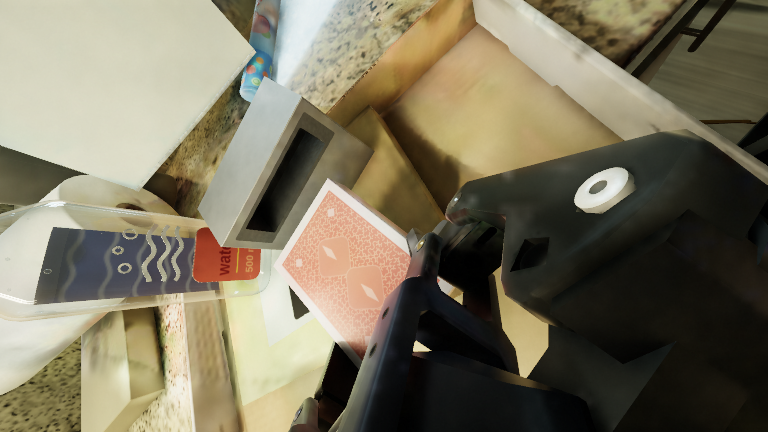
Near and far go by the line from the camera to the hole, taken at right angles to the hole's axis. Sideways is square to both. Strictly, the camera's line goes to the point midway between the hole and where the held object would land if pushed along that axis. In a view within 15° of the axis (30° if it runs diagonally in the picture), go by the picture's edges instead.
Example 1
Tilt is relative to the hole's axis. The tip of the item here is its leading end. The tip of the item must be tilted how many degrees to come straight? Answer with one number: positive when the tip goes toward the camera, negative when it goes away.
-4°
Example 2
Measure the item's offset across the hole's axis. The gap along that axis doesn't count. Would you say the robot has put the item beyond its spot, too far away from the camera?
Yes
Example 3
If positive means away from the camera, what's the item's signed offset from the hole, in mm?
+20.2 mm
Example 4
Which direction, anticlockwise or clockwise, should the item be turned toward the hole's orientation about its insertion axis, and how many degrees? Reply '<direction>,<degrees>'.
anticlockwise,2
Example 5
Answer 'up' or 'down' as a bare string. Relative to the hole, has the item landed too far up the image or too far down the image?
down
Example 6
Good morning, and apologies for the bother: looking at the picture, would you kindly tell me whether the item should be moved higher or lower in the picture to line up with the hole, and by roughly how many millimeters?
Higher, by 7.8 mm
